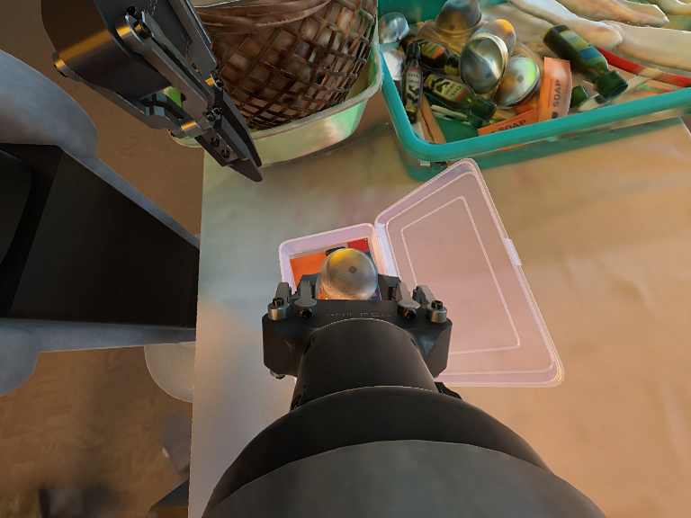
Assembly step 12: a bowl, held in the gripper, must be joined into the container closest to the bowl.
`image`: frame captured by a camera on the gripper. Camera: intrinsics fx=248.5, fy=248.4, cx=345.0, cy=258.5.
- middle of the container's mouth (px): (338, 304)
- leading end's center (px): (348, 275)
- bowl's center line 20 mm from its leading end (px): (349, 269)
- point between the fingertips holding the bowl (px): (348, 275)
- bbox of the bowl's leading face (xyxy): [318, 248, 378, 305]
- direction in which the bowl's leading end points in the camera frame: [-0.04, 0.34, 0.94]

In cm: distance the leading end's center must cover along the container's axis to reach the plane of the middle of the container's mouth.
Unclear from nearly end-on: probably 0 to 2.5 cm. A side view would help.
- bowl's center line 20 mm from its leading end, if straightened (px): (346, 271)
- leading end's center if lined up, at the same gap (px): (337, 303)
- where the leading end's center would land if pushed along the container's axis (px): (349, 278)

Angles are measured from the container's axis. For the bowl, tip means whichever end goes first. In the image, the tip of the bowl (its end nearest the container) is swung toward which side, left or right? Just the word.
left

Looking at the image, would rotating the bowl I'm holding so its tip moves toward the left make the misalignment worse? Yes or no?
Yes

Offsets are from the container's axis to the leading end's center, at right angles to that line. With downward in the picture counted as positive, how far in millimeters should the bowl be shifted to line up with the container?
+26 mm

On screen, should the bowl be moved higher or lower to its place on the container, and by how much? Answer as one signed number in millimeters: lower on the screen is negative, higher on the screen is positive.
-26 mm
